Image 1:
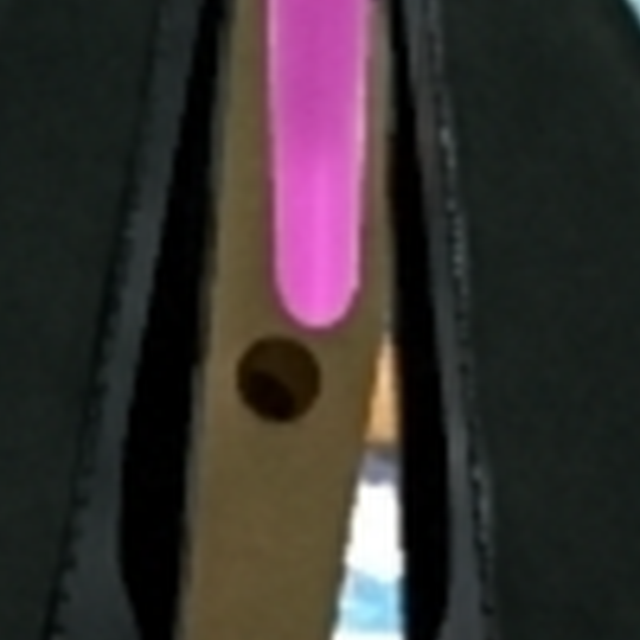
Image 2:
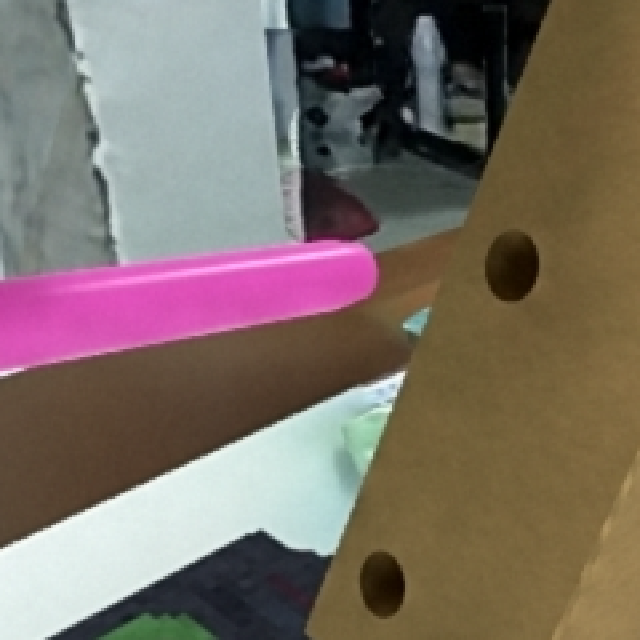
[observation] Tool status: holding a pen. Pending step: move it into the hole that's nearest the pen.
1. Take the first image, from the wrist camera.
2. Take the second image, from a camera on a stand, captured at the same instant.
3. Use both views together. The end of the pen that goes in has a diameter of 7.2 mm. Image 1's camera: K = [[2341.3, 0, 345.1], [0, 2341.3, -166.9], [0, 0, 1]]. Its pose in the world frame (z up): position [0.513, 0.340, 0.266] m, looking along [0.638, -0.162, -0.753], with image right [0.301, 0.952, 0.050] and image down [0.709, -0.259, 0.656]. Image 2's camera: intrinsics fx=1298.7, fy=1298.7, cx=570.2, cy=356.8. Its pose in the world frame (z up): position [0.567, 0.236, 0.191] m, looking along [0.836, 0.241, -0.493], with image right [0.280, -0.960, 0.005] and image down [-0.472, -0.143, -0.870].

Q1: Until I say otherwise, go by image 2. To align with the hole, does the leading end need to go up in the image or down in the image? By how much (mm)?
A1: up, 2.4 mm
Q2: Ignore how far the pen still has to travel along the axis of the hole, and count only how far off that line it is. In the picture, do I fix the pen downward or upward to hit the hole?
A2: Fix it upward in the picture.
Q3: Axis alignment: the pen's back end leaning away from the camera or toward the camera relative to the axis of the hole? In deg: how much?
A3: toward, 8°
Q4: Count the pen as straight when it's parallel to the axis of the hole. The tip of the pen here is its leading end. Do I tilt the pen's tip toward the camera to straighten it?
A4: Yes.
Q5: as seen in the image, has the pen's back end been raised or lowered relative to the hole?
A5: it's been lowered.
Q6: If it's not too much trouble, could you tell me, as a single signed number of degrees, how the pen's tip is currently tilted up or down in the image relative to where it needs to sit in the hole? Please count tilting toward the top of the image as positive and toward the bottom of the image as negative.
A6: +10°
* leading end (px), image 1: (317, 295)
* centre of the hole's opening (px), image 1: (278, 378)
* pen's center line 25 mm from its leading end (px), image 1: (317, 179)
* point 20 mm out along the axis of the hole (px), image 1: (312, 331)
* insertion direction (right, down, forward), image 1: [-0.18, 0.43, 0.89]
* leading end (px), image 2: (355, 271)
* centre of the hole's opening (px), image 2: (511, 266)
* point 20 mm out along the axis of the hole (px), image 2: (387, 252)
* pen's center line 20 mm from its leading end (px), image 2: (211, 293)
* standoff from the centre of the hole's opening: 24.0 mm
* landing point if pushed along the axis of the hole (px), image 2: (508, 285)
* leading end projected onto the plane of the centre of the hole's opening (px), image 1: (276, 355)
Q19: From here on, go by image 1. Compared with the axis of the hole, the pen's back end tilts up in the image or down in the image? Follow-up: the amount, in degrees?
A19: up, 8°
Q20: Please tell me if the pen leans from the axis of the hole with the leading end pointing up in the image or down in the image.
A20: down
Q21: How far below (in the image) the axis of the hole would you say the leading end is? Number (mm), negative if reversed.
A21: -2.4
